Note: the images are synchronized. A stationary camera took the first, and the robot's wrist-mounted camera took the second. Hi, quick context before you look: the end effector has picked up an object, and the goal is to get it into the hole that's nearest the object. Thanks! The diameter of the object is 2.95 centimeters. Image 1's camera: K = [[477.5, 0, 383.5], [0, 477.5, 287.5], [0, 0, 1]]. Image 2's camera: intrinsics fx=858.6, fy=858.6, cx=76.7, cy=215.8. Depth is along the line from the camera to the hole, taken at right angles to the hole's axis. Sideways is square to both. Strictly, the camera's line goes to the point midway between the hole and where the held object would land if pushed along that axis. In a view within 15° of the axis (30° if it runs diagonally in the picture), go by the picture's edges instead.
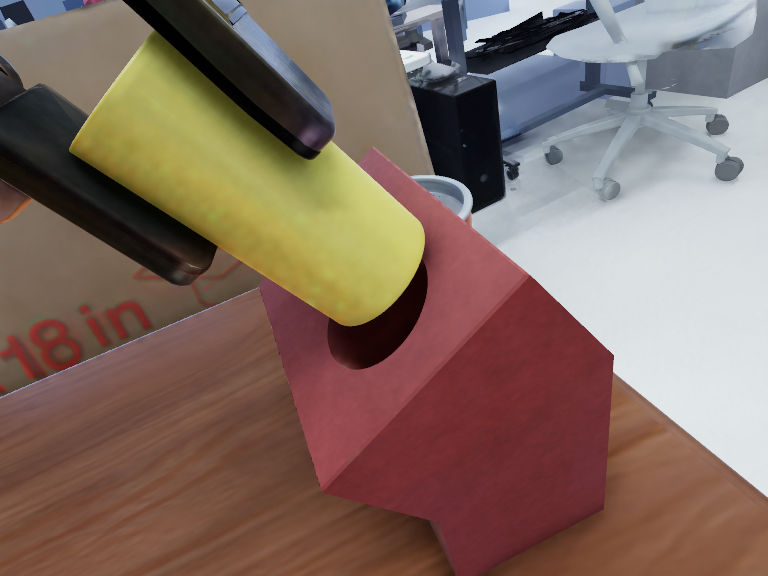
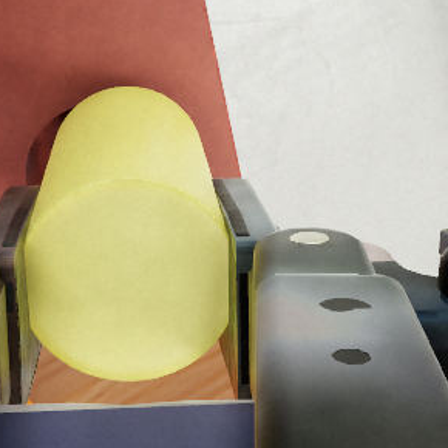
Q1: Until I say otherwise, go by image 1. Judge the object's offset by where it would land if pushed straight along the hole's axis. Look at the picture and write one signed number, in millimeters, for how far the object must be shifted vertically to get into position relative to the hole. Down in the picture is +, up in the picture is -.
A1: +7.0 mm
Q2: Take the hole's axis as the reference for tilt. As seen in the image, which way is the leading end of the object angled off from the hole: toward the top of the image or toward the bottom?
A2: bottom
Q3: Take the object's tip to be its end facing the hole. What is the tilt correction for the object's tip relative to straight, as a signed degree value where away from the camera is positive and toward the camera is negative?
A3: +4°
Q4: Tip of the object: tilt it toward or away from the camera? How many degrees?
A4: Away, 4°
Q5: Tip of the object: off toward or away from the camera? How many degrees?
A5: Toward, 4°
